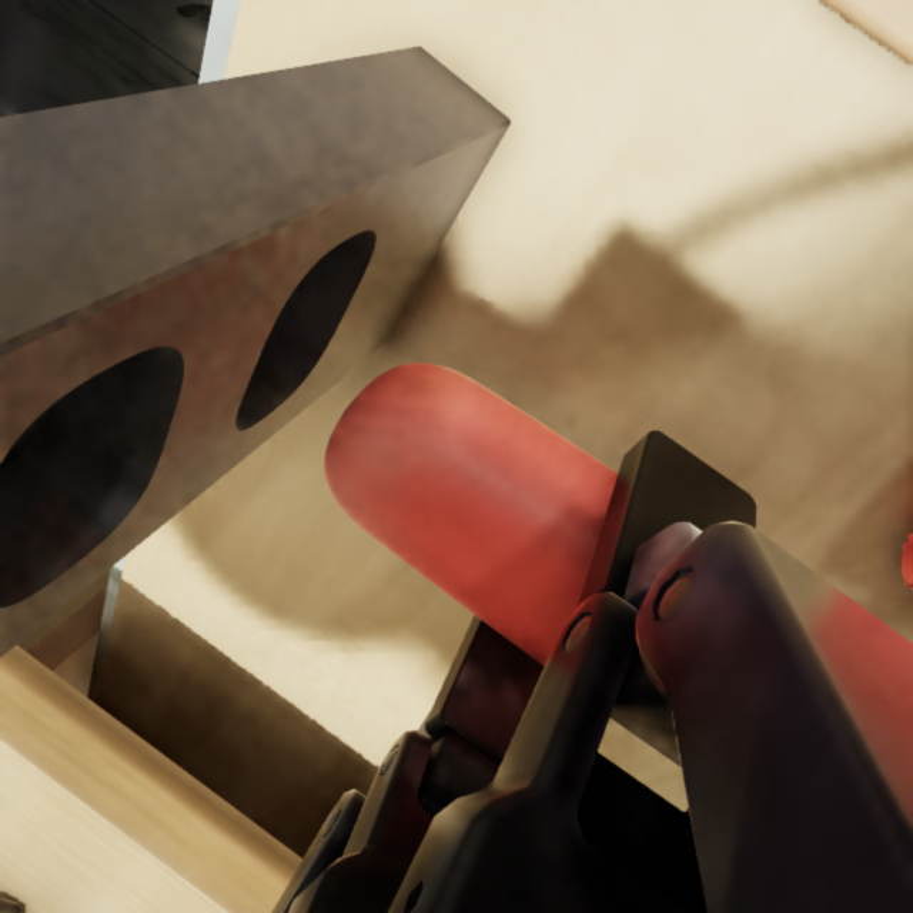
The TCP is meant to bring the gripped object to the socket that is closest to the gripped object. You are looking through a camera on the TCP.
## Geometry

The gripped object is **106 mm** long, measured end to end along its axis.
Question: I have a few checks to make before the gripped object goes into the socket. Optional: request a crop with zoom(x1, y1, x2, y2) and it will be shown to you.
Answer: zoom(90, 130, 660, 700)
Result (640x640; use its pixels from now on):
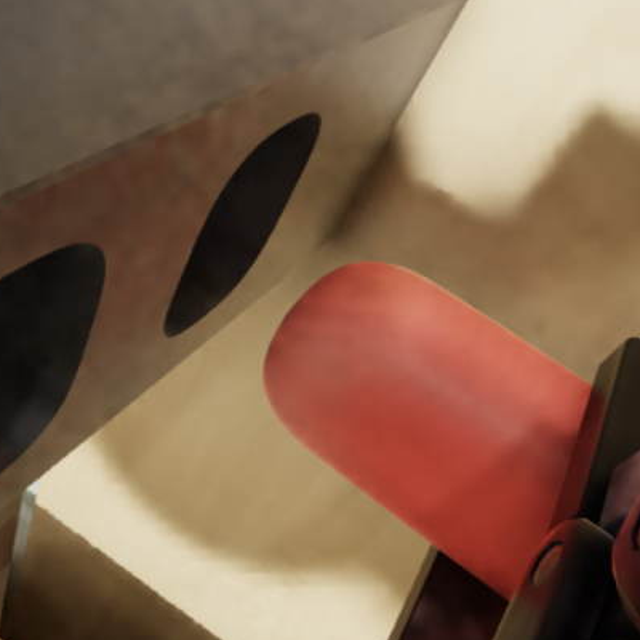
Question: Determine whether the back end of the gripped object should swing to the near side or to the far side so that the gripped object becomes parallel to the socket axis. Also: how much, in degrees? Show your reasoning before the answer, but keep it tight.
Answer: If it were straight, the gripped object would be seen about 81° from end-on
It's seen about 85° from end-on
Its back end leans 85 - 81 = 4° to the far side, so its leading end points to the near side
So: 4° to the near side
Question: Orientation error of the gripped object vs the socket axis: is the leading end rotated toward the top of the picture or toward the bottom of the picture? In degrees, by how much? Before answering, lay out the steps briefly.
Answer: Leading end at (288, 312)
30 mm back along its center line: (449, 427)
If it were straight, that would be at (444, 437)
The difference has a component of 10.9 px toward the top of the picture
At about 6.57 px/mm, that's 10.9 / 6.57 = 1.7 mm
Its back end leans asin(1.7 / 30) = 3° that way, so its leading end points toward the bottom of the picture
So: 3° down
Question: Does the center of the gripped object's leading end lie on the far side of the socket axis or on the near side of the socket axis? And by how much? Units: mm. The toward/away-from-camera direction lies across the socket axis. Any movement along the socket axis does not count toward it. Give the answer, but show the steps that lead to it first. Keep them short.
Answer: Leading end at (288, 312), socket at (240, 232)
Gap along the axis ≈ 10.9 mm
Pushed straight in, it lands at (232, 267)
Its miss has a component of 15.8 px to the far side
Scale that way ≈ 1.82 px/mm
Offset = 15.8 / 1.82 = 8.7 mm
So: 8.7 mm to the far side
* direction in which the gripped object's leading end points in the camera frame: [-0.81, -0.58, -0.08]
